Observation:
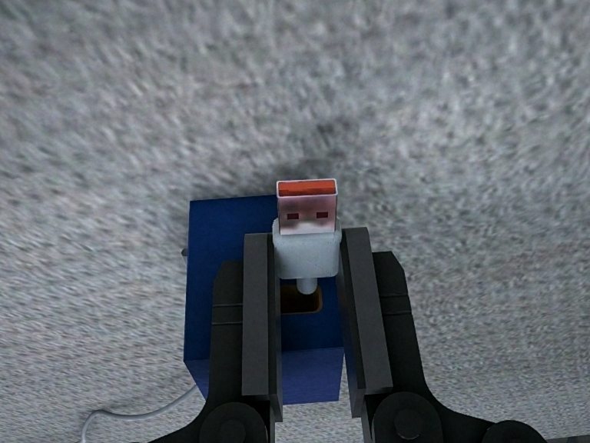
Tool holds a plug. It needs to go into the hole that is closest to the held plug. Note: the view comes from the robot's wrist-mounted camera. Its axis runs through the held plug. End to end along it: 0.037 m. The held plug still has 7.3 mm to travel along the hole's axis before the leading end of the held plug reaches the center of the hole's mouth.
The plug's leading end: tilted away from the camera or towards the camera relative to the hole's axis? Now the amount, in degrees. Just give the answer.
towards, 5°
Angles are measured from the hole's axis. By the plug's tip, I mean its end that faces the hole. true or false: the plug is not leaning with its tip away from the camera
true
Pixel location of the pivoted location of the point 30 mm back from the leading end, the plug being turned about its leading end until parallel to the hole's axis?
(305, 220)
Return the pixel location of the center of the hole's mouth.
(288, 299)
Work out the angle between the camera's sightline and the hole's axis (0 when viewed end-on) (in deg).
26°
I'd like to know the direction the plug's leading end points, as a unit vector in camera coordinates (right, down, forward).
[0.02, 0.62, 0.78]
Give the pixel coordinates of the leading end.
(306, 286)
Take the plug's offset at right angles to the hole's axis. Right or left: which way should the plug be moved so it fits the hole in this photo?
left
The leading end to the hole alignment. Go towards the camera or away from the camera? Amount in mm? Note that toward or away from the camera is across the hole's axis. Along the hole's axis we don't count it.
away, 0.3 mm
